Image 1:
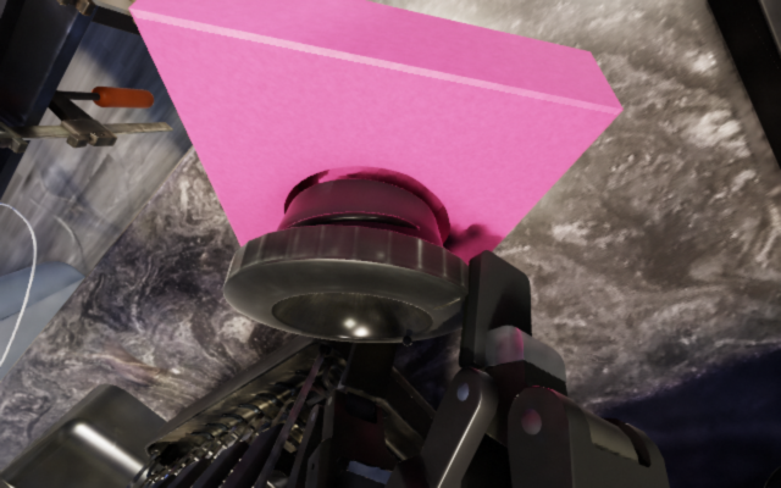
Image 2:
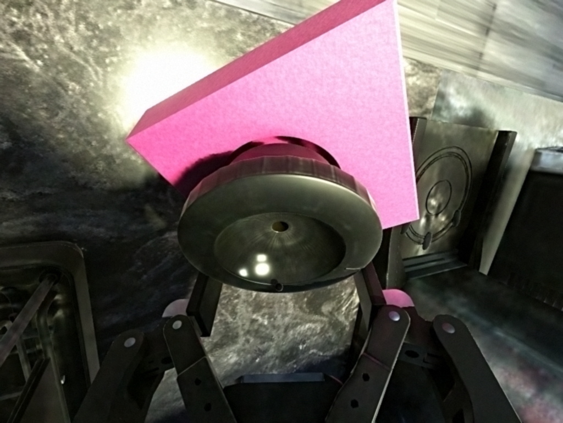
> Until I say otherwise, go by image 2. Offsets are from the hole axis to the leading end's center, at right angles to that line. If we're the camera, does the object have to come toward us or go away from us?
away from us
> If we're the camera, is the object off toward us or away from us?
toward us
